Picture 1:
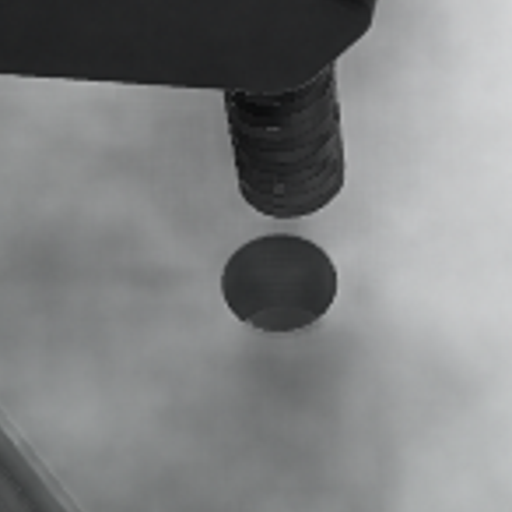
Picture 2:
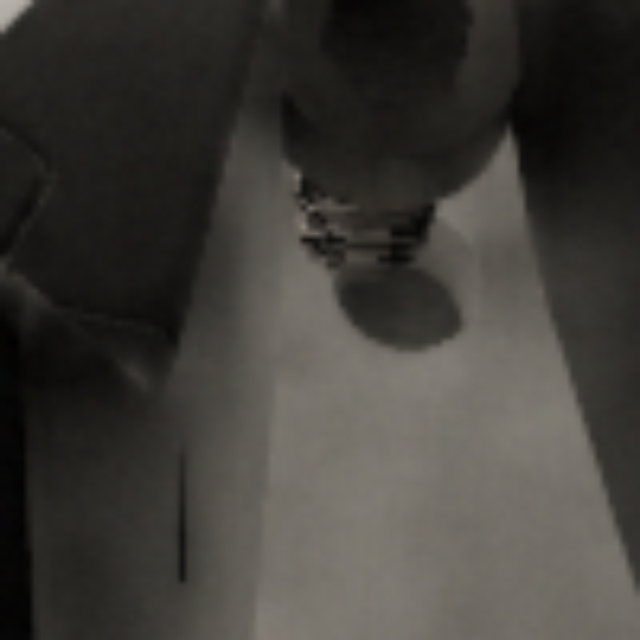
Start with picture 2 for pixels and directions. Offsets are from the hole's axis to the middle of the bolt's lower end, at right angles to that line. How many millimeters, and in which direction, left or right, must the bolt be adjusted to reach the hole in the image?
3.4 mm, right
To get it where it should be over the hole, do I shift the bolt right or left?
right
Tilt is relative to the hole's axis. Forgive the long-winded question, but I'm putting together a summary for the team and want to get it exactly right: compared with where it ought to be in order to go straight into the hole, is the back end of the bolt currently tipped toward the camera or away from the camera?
Toward
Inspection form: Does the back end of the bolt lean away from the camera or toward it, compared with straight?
The back end leans 3° toward the camera.
